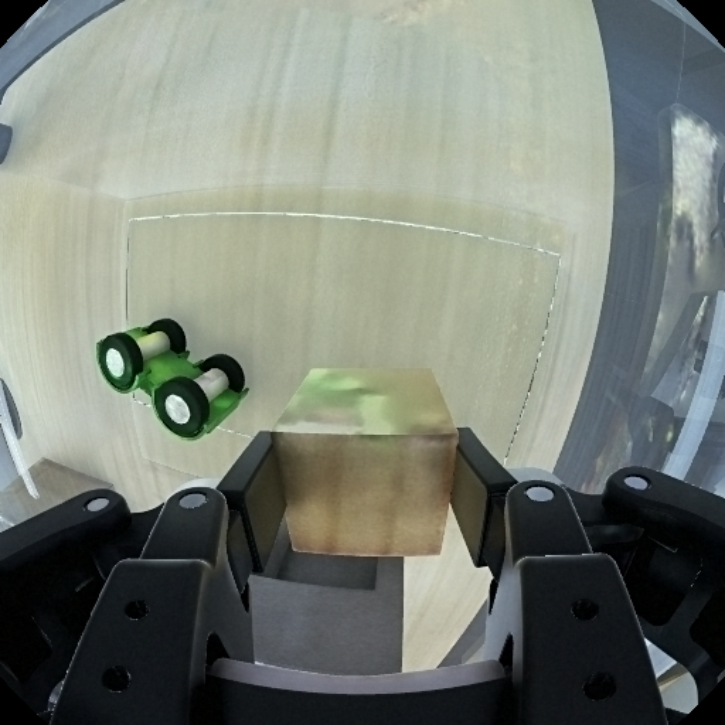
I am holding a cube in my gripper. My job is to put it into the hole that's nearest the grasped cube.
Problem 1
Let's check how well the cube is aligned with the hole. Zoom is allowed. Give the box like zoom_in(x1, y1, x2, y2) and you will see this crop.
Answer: zoom_in(180, 320, 540, 680)
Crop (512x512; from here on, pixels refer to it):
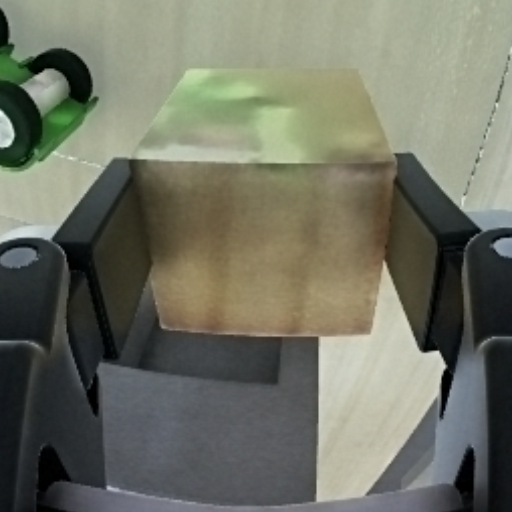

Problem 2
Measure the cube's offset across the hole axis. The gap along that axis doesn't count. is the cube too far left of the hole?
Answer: no

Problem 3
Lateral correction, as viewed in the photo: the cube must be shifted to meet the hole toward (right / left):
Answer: Left

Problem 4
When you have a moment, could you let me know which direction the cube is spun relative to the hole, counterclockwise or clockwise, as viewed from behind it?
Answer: Counterclockwise

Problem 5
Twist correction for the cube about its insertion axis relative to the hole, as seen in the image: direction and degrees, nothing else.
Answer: clockwise 1.7°

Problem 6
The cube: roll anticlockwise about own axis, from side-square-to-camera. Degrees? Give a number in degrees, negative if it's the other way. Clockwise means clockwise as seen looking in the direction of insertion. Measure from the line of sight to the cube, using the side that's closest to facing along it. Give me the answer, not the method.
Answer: -3.4

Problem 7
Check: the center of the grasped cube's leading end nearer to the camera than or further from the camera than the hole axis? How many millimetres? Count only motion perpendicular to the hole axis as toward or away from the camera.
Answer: 7.1 mm nearer

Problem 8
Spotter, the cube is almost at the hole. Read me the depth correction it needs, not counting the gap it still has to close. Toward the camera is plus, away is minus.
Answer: -7.1 mm
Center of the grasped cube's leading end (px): (270, 264)
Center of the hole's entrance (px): (203, 309)
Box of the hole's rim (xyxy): [99, 249, 288, 384]
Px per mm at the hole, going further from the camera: 2.3
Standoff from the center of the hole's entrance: 23.6 mm
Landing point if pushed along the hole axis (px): (270, 321)
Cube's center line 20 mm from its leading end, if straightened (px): (269, 202)
